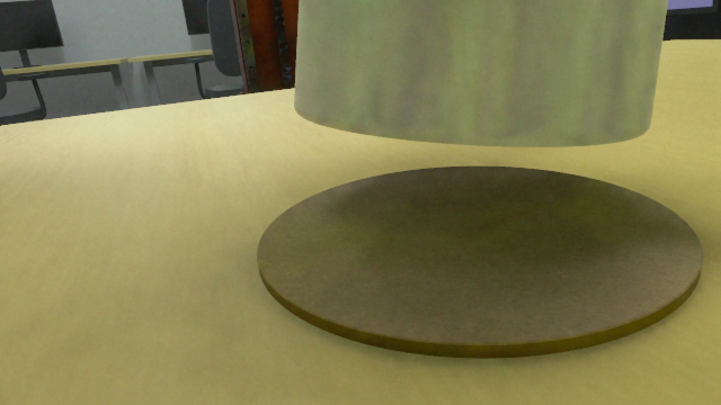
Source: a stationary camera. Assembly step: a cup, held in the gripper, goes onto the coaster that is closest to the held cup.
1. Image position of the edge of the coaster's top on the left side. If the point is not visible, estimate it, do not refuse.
[268, 223]
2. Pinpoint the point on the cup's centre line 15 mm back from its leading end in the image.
[466, 56]
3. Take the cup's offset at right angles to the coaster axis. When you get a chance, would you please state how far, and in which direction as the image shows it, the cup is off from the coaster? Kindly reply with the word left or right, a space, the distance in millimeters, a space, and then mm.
right 1 mm
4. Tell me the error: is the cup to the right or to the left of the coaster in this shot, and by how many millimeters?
To the right, 1 millimeter
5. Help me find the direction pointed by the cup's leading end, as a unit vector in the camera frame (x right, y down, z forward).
[-0.03, 0.95, 0.30]
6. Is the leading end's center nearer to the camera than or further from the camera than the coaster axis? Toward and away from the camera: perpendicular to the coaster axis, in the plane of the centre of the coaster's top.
Further
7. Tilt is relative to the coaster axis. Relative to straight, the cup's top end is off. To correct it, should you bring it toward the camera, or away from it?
toward
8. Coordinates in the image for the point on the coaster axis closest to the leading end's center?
[458, 128]
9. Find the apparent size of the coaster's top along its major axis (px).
442 px
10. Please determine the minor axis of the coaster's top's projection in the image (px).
177 px
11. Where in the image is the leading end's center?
[460, 116]
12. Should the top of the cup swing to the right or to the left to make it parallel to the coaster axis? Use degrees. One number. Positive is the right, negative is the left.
-6.2
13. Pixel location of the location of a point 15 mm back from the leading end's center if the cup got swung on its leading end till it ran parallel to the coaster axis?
[459, 57]
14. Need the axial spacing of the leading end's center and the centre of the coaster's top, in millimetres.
23 mm
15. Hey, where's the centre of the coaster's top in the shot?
[460, 221]
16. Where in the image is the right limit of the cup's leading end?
[637, 126]
